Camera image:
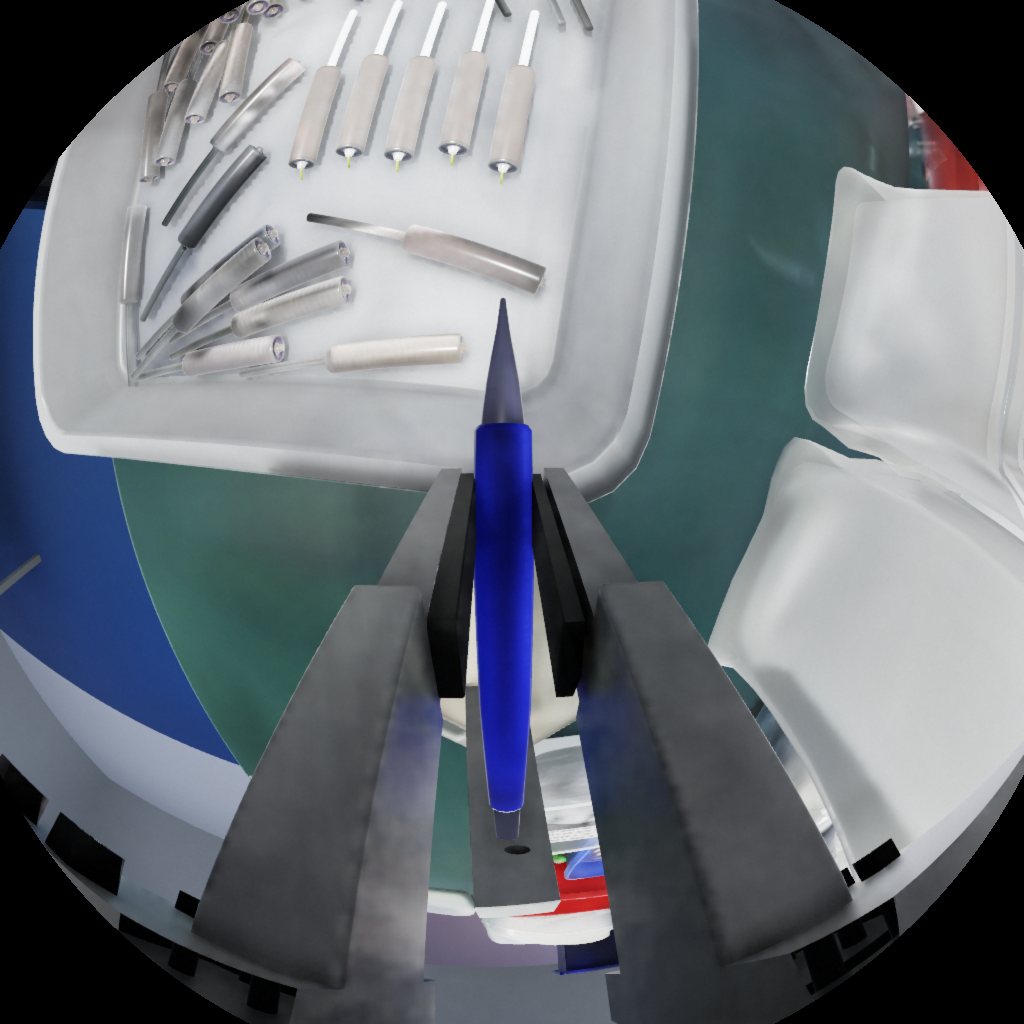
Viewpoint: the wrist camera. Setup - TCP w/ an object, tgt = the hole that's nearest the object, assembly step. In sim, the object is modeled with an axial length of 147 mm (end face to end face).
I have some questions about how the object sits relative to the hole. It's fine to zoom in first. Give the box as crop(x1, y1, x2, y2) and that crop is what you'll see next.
crop(430, 790, 540, 900)
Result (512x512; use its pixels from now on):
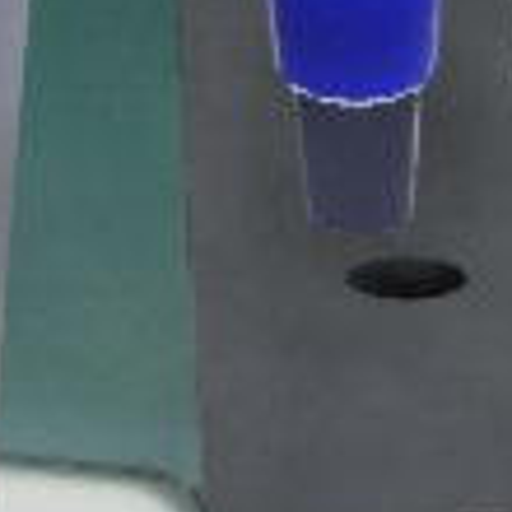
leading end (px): (359, 231)
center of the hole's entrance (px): (406, 278)
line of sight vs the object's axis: 32.3°
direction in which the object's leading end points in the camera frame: [0.00, 0.98, 0.18]
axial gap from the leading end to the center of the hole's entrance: 10.7 mm
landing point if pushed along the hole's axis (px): (360, 272)
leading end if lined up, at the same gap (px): (408, 238)
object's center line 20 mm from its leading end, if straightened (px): (356, 137)

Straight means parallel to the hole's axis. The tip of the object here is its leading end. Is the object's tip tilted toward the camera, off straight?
Yes.

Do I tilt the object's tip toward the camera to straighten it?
No.

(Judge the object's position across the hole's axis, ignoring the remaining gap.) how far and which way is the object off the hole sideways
3.3 mm left

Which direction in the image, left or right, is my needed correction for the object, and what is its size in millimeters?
Right, 3.3 mm
